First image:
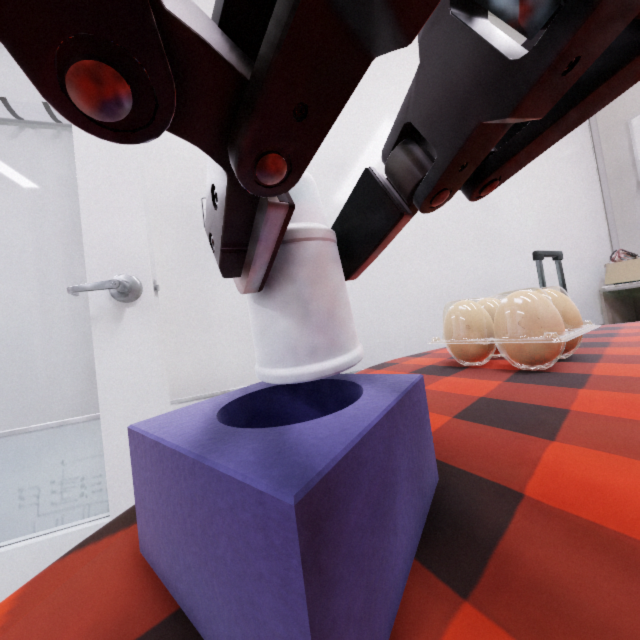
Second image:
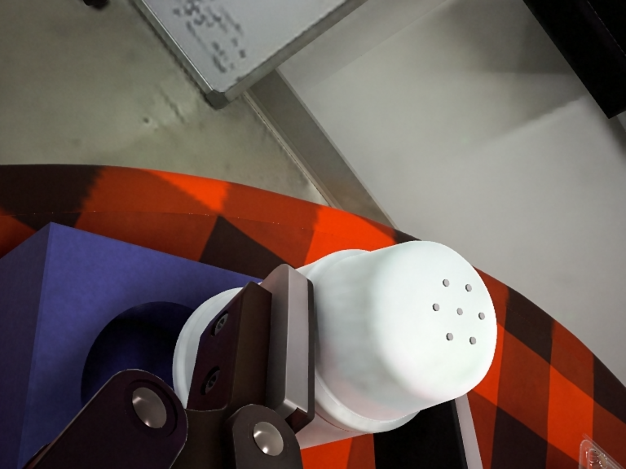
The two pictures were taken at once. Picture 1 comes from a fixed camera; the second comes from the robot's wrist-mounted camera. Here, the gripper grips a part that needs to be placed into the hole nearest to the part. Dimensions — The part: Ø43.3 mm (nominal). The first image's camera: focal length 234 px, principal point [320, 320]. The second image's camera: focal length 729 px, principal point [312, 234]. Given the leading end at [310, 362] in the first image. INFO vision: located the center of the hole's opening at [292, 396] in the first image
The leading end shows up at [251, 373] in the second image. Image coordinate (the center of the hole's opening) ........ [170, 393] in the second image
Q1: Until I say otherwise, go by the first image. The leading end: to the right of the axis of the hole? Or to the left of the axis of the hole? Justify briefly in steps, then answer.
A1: Leading end at [310, 362], hole at [292, 396]
Gap along the axis ≈ 7.5 mm
Pushed straight in, it lands at [313, 381]
Its miss has a component of 22.0 px to the right
Scale that way ≈ 2.78 px/mm
Offset = 22.0 / 2.78 = 7.9 mm
Answer: Right
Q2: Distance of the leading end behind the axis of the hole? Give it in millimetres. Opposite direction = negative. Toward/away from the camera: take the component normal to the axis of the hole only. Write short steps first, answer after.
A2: The first image: leading end at [310, 362], hole at [292, 396]
The second image: leading end at [251, 373], hole at [170, 393]
Let g be the gap along the axis, d the offset away from the first image's camera, and s the offset to the right in the first image
s ≈ 7.9 mm
In the first image it looks 11.7 mm out along the axis: 0.97 g + 0.26 d - 0.01 s = 11.7
In the second image it looks 20.2 mm out along the axis: 0.55 g + 0.78 d + 0.32 s = 20.2
Solving: g = 7.5 mm, d = 17.4 mm
Answer: 17.4
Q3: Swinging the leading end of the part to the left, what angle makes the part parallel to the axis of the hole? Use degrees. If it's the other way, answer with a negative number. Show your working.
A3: Leading end at [310, 362]
50 mm back along its center line: [287, 236]
If it were straight, that would be at [294, 241]
The difference has a component of 7.5 px to the left
At about 2.54 px/mm, that's 7.5 / 2.54 = 3.0 mm
Its rear end leans asin(3.0 / 50) = 3° that way, so its leading end points to the right
Answer: 3
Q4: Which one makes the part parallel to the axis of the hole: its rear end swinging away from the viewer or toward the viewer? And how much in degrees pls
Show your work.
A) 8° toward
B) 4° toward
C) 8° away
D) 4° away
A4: If it were straight, the part would be seen about 82° from end-on
It's seen about 74° from end-on
Its rear end leans 82 - 74 = 8° toward the viewer, so its leading end points away from the viewer
Answer: C
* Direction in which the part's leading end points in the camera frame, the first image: [0.18, 0.98, 0.10]
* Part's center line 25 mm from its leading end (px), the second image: [306, 357]
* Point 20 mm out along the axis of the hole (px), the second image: [219, 379]
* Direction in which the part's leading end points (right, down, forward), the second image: [-0.56, 0.29, 0.77]
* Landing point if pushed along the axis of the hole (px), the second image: [233, 378]
